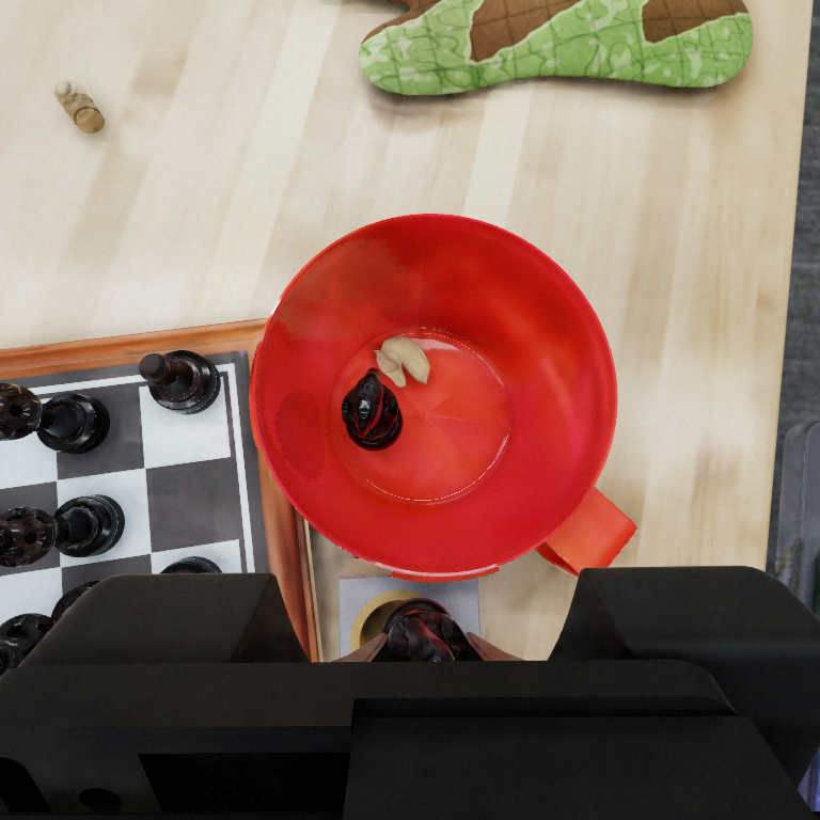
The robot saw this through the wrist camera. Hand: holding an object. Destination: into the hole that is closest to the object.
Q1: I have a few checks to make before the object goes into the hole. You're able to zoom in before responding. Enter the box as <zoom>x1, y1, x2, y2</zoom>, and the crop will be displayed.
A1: <zoom>300, 560, 550, 810</zoom>
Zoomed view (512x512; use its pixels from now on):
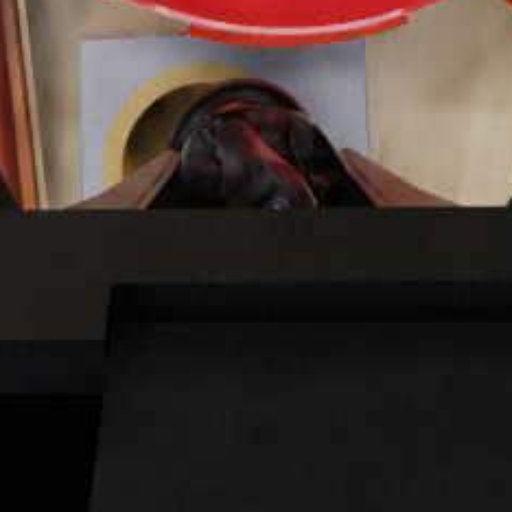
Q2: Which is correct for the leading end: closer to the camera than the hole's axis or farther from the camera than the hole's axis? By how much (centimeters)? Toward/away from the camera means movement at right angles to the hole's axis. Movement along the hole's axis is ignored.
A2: 0.02 cm closer
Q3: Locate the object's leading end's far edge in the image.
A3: (260, 253)
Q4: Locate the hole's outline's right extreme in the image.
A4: (281, 150)
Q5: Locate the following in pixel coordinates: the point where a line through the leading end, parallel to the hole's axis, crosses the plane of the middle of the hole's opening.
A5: (242, 157)
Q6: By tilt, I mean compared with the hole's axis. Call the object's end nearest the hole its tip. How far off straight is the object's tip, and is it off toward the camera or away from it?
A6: 13°, away from the camera
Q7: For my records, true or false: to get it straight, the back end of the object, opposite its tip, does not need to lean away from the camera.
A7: False
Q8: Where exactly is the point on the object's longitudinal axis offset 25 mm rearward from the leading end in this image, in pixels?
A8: (250, 177)
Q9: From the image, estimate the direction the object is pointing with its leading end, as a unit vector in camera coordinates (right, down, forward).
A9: [-0.02, 0.37, 0.93]
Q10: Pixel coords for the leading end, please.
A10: (244, 163)
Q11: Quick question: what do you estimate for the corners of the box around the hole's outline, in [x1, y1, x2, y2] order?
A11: [121, 82, 282, 254]
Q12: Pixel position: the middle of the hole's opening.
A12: (202, 167)
